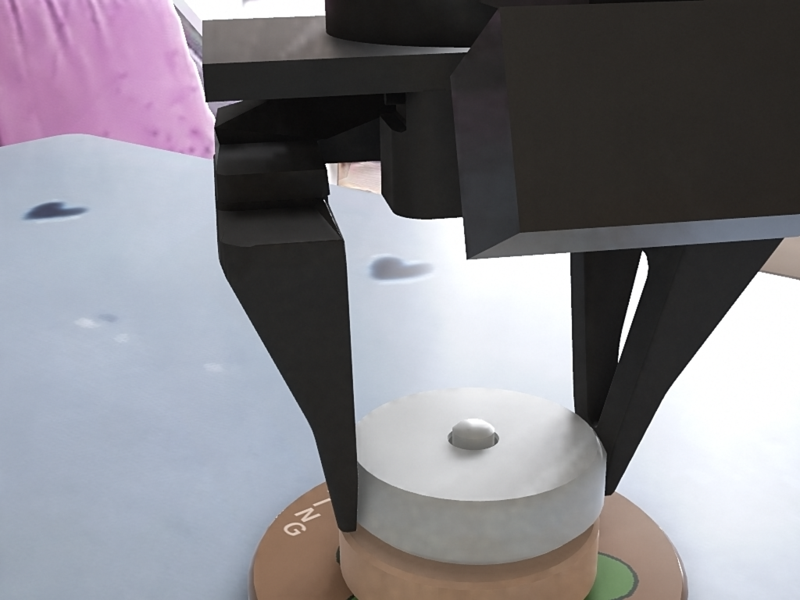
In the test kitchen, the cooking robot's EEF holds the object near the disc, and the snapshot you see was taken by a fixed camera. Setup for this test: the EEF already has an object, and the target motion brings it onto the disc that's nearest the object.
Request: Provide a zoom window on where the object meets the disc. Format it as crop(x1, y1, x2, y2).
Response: crop(240, 140, 700, 600)
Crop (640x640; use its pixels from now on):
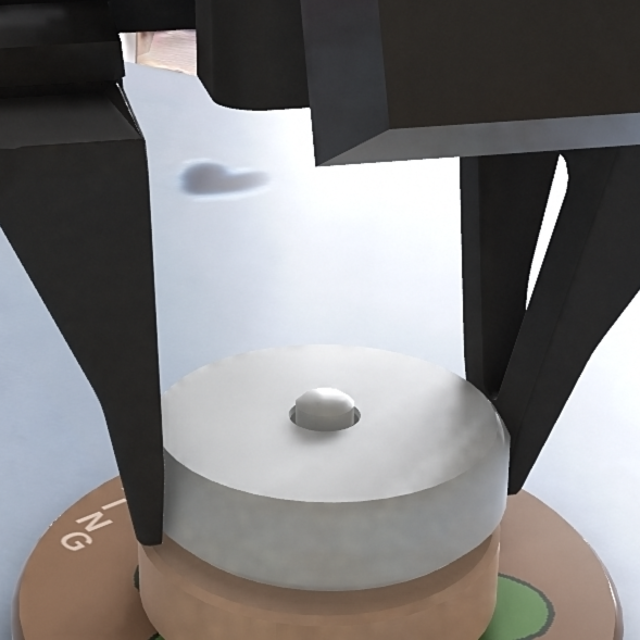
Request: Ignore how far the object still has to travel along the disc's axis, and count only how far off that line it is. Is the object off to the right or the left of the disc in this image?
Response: The right
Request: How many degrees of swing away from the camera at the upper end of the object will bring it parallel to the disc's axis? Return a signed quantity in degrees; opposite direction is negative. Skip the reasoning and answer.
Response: -1
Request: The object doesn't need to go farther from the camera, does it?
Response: No, it doesn't.
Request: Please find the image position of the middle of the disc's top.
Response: [317, 510]
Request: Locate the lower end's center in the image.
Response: [323, 499]
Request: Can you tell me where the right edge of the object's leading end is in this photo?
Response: [495, 503]
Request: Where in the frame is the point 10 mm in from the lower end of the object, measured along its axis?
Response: [324, 443]
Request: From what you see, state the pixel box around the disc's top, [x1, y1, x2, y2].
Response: [137, 423, 500, 618]
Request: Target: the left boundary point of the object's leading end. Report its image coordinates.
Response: [155, 496]
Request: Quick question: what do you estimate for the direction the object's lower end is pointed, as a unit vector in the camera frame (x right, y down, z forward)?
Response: [0.02, 0.94, 0.34]
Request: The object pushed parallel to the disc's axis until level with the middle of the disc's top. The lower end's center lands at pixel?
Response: [323, 503]
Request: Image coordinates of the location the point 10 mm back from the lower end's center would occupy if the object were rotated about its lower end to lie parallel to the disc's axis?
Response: [324, 444]
